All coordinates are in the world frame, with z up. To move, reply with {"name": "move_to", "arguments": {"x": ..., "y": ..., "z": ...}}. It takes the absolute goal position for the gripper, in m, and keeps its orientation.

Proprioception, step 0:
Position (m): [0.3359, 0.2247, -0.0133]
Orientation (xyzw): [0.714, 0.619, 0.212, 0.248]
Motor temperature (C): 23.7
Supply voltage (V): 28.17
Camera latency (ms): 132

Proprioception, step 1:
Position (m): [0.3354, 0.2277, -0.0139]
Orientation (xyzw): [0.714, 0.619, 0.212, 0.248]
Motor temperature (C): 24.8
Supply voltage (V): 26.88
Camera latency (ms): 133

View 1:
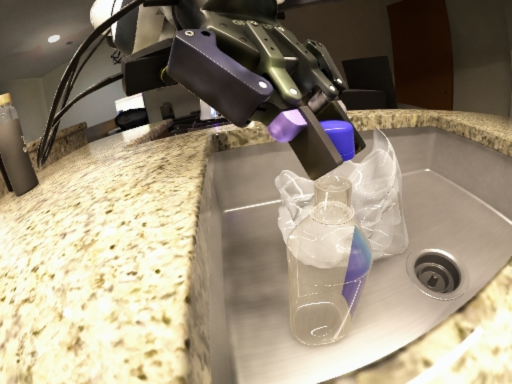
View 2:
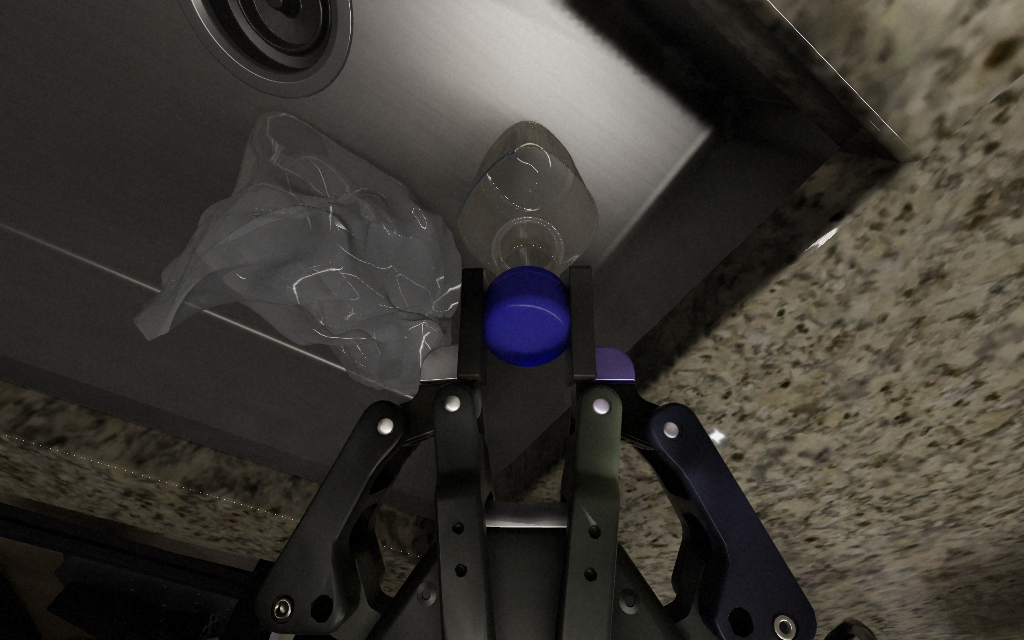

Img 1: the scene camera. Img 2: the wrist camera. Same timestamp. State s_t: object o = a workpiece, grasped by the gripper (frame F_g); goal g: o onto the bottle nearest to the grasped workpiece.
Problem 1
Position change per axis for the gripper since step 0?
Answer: [-0.0005, 0.0030, -0.0006]

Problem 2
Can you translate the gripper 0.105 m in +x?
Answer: {"name": "move_to", "arguments": {"x": 0.4404, "y": 0.2277, "z": -0.0139}}
